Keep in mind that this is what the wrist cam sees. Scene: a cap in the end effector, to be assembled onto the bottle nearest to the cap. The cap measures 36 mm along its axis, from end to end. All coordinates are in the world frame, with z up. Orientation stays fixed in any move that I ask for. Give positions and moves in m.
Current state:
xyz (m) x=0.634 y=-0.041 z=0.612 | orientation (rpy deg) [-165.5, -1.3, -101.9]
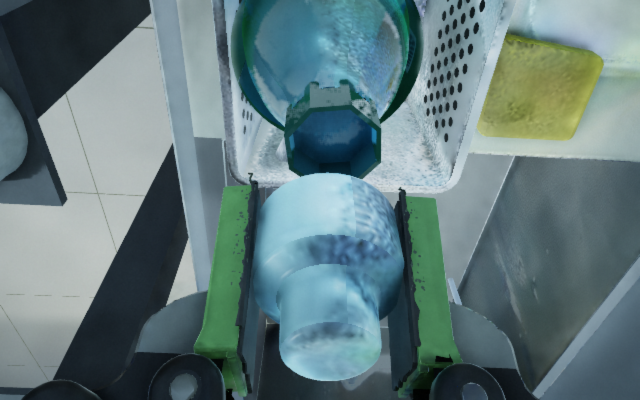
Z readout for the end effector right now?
0.612 m
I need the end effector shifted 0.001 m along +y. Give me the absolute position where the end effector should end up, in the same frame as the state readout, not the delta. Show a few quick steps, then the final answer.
Now at x=0.634 y=-0.041 z=0.612
Move by x=0.000 y=0.001 z=0.000
x: 0.634 + 0.000 = 0.634
y: -0.041 + 0.001 = -0.040
z: 0.612 + 0.000 = 0.612
Answer: x=0.634 y=-0.040 z=0.612
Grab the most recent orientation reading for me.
[-165.5, -1.3, -101.9]
